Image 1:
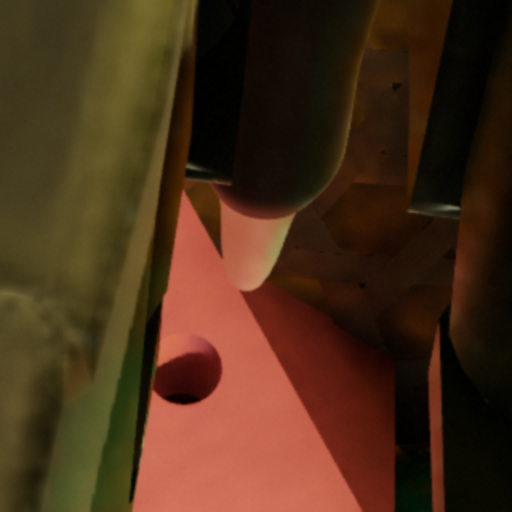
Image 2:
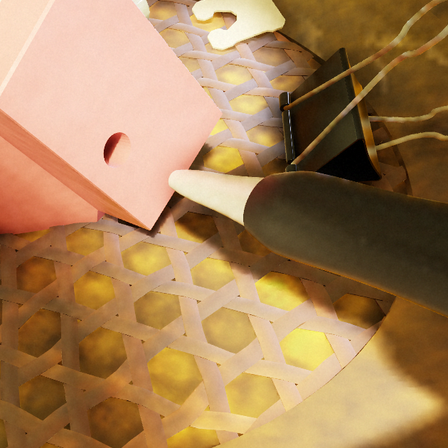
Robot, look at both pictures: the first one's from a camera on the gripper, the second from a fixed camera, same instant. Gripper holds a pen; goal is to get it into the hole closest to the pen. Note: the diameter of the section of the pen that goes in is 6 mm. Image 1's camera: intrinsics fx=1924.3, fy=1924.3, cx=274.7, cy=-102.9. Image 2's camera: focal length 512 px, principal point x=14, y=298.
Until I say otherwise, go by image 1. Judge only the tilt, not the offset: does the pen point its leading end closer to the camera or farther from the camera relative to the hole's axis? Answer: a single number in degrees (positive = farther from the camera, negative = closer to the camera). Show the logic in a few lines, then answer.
Leading end at x=245, y=275
30 mm back along its center line: x=281, y=74
If it were straight, that would be at x=266, y=72
The difference has a component of 0.5 px closer to the camera
At about 12.51 px/mm, that's 0.5 / 12.51 = 0.0 mm
Its rear end leans asin(0.0 / 30) = 0° that way
=> 0
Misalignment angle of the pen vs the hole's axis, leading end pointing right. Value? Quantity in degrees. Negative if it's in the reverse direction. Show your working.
Leading end at x=245, y=275
30 mm back along its center line: x=281, y=74
If it were straight, that would be at x=266, y=72
The difference has a component of 14.6 px right
At about 14.8 px/mm, that's 14.6 / 14.8 = 1.0 mm
Its rear end leans asin(1.0 / 30) = 2° that way, so its leading end points left
=> -2
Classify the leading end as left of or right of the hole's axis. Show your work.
Leading end at x=245, y=275, hole at x=184, y=368
Gap along the axis ≈ 19.7 mm
Pushed straight in, it lands at x=234, y=378
Its miss has a component of 51.4 px right
Scale that way ≈ 11.37 px/mm
Offset = 51.4 / 11.37 = 4.5 mm
=> right
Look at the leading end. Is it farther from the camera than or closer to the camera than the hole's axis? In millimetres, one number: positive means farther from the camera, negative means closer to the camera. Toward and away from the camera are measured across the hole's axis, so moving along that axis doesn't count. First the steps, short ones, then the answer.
Image 1: leading end at x=245, y=275, hole at x=184, y=368
Image 2: leading end at x=174, y=178, hole at x=117, y=150
Let g be the gap along the axis, d the offset away from image 1's camera, and s the offset to the right in image 1
s ≈ 4.5 mm
In image 1 it looks 7.4 mm out along the axis: 0.41 g + 0.91 d - 0.03 s = 7.4
In image 2 it looks 9.9 mm out along the axis: 0.65 g + 0.46 d - 0.6 s = 9.9
Solving: g = 19.9 mm, d = -0.7 mm
=> -0.7
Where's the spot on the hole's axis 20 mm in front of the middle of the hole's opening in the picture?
x=189, y=263
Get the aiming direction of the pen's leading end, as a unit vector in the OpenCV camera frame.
[-0.09, 0.61, 0.79]
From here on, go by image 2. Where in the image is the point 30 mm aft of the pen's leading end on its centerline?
x=360, y=233
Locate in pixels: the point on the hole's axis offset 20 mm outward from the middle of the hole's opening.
x=196, y=168
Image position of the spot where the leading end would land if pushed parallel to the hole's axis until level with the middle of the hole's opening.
x=98, y=159
